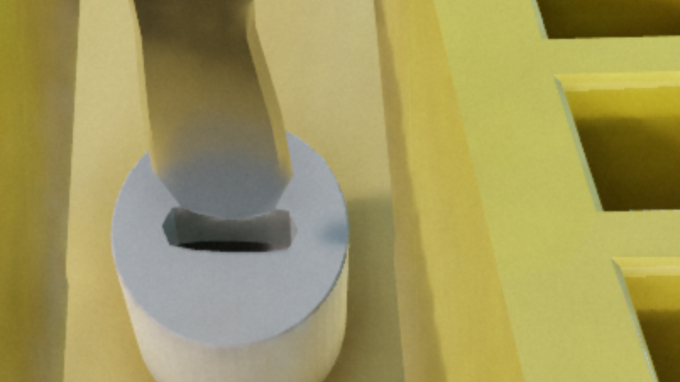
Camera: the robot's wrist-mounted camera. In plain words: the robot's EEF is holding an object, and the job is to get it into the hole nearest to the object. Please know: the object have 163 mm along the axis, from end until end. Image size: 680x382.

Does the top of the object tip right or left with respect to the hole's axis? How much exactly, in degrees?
Right, 1°

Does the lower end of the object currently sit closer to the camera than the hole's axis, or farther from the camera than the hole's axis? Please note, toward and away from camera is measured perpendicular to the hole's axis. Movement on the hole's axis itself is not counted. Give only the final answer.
Closer

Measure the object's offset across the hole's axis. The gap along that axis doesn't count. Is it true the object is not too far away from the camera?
Yes

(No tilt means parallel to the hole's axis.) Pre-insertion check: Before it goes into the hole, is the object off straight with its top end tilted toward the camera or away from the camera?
Its top end is tilted 9° toward the camera.

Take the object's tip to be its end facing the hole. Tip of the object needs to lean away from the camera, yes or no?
No
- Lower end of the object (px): (227, 206)
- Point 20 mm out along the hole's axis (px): (222, 168)
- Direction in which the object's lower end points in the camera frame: [-0.02, 0.34, 0.94]
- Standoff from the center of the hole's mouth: 13.9 mm
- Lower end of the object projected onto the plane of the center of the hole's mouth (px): (232, 246)
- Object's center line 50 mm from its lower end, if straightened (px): (205, 19)
